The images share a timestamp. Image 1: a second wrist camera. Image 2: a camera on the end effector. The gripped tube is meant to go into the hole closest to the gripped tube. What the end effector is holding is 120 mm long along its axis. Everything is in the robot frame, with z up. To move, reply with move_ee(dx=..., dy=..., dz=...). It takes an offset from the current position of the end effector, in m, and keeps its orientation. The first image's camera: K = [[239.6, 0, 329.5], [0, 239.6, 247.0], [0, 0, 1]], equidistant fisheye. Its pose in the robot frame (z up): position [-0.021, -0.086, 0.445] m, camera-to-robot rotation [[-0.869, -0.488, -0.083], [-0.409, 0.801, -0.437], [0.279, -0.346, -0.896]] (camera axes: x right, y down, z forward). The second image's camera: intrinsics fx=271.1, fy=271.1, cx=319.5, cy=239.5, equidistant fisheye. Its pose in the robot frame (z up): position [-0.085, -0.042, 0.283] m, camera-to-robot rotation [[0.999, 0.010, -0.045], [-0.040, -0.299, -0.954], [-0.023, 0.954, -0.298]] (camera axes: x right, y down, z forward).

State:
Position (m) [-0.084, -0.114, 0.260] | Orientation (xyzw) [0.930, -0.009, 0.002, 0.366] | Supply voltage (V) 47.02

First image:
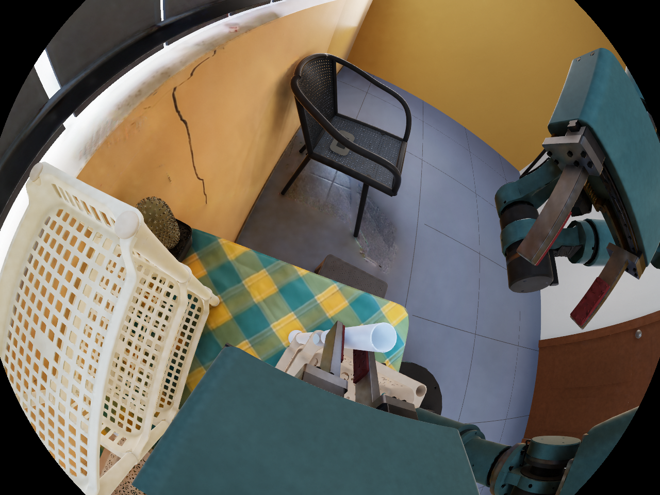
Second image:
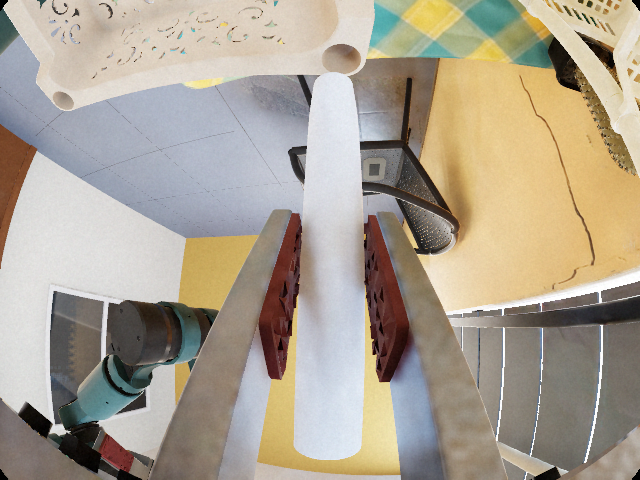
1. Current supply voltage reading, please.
47.02 V

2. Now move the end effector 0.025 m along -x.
move_ee(dx=-0.025, dy=0.000, dz=0.000)

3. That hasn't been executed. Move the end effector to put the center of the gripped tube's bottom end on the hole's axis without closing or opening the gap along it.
move_ee(dx=0.003, dy=0.004, dz=0.000)
